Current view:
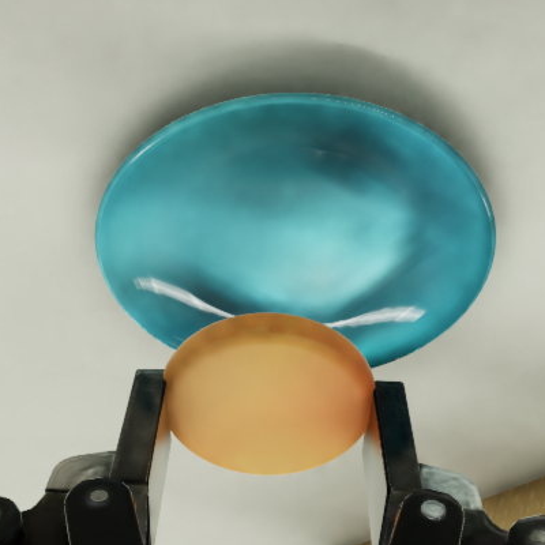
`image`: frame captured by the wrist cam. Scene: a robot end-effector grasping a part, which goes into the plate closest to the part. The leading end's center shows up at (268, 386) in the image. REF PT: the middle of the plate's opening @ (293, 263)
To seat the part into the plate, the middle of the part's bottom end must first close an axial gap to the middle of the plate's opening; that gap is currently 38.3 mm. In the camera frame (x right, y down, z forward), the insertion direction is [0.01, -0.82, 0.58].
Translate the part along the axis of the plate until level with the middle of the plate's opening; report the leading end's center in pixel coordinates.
(273, 260)
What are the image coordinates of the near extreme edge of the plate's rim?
(299, 102)
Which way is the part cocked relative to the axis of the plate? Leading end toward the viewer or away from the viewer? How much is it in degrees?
10° away
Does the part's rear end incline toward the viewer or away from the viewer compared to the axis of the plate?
toward
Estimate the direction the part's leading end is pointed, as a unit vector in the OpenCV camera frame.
[0.00, -0.71, 0.71]
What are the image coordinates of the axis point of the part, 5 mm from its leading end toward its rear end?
(267, 402)
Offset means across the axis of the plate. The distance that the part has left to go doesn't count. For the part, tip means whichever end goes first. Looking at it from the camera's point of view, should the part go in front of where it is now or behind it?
behind
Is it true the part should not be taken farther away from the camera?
No
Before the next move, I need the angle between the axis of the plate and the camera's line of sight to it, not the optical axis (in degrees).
47
